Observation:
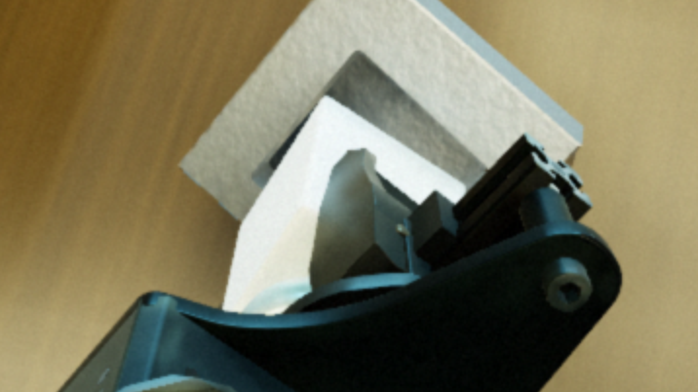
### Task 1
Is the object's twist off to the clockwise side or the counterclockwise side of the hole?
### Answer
counterclockwise

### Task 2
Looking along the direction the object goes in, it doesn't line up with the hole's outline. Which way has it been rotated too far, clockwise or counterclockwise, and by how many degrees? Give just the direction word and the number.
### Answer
counterclockwise 7.4

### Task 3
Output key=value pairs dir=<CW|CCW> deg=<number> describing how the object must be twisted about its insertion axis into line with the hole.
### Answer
dir=CW deg=7.4

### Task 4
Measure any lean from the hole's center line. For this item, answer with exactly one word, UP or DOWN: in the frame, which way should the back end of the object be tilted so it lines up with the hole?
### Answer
UP

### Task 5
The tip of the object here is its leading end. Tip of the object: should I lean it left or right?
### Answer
Right.

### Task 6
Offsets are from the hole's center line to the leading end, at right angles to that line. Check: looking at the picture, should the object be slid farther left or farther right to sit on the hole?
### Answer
Farther right

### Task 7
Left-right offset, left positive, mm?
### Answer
2.2 mm

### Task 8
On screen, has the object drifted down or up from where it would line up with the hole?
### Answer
Down

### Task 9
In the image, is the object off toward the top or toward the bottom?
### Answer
Bottom
